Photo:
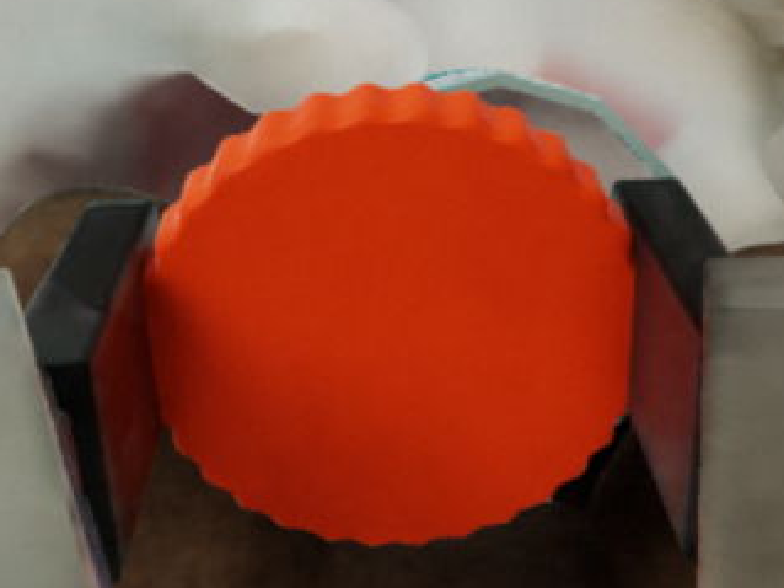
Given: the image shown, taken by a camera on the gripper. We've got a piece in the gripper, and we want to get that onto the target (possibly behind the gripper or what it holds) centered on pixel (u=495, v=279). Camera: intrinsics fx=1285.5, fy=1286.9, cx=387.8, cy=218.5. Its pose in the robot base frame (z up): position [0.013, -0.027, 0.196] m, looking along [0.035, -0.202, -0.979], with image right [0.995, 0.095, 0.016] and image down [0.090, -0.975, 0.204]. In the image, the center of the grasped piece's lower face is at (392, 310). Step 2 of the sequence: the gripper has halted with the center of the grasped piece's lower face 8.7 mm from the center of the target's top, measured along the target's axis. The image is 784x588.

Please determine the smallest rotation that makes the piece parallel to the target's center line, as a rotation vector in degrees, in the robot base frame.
[-15, -2, 0]

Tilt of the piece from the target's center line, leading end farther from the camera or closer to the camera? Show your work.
Leading end at (392, 310)
10 mm back along its center line: (395, 362)
If it were straight, that would be at (394, 338)
The difference has a component of 25.2 px farther from the camera
At about 9.79 px/mm, that's 25.2 / 9.79 = 2.6 mm
Its rear end leans asin(2.6 / 10) = 15° that way, so its leading end points closer to the camera
=> Closer

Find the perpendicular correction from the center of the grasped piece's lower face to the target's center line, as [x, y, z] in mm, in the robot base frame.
[11.5, 2.1, 0.0]

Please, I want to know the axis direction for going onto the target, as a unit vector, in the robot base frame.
[0.00, 0.00, -1.00]

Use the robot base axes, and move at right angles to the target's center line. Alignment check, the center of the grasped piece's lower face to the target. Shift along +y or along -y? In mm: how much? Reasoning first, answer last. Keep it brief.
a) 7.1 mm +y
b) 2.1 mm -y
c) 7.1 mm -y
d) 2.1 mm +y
Move right ≈ 11.6 mm, along [0.95, 0.31, 0.00]
Move farther from the camera ≈ 1.6 mm, along [0.31, -0.95, 0.00]
y: 11.6 × 0.31 + 1.6 × -0.95 = 2.1 mm
=> d

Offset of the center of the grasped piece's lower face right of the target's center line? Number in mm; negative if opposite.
-11.6

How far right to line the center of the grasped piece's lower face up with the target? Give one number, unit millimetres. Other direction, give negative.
11.6

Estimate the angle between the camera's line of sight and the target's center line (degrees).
16

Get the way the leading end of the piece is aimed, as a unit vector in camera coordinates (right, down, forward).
[-0.02, -0.45, 0.89]

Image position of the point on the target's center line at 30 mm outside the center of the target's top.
(528, 364)

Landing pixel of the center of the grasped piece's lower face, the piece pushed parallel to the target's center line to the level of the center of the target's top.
(391, 288)
